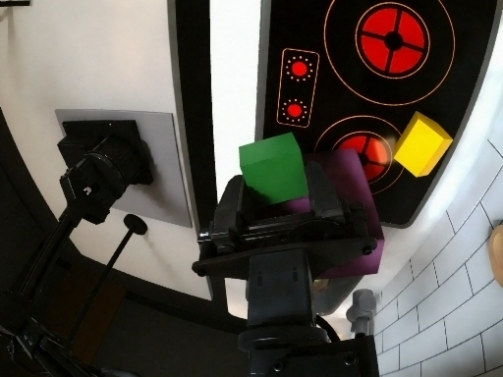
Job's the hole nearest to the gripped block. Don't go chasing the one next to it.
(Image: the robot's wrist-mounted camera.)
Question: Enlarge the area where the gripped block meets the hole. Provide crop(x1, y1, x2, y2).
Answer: crop(210, 120, 390, 300)
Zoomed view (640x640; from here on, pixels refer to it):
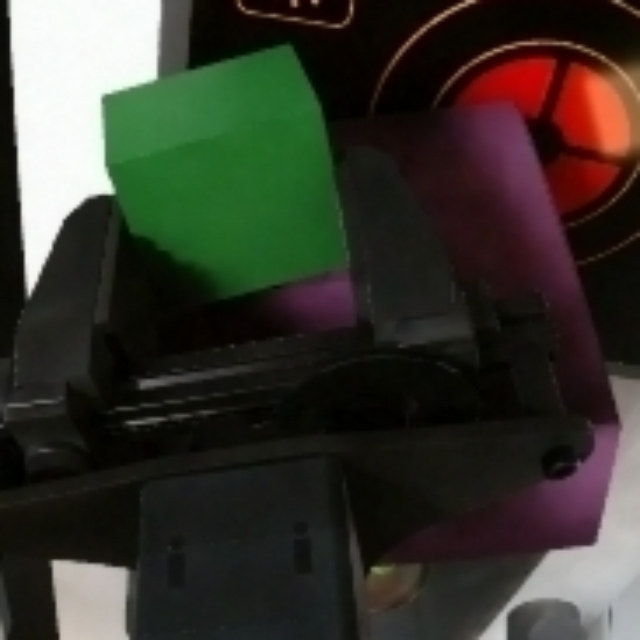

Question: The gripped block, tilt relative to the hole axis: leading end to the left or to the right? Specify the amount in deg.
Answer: 1 deg right

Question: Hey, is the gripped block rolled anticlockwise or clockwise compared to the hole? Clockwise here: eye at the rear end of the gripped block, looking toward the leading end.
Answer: Anticlockwise

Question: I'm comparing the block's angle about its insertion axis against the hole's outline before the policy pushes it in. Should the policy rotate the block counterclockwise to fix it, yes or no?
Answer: No.

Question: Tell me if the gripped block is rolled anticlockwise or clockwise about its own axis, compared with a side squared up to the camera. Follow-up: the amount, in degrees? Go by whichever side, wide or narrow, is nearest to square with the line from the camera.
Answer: 1 deg clockwise

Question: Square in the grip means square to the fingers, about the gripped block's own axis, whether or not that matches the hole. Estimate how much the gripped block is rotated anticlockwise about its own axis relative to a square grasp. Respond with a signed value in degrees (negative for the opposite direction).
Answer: 7

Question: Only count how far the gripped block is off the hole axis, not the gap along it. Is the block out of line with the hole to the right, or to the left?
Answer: left

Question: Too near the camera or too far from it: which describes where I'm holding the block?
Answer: Too far from it.
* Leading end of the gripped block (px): [246, 249]
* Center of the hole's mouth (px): [299, 339]
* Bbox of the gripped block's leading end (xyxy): [152, 190, 351, 315]
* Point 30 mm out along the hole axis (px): [273, 217]
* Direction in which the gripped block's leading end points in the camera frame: [0.28, 0.75, 0.60]
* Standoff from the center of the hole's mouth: 7.2 mm
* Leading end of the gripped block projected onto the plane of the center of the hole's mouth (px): [253, 275]
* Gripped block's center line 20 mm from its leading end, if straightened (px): [226, 171]
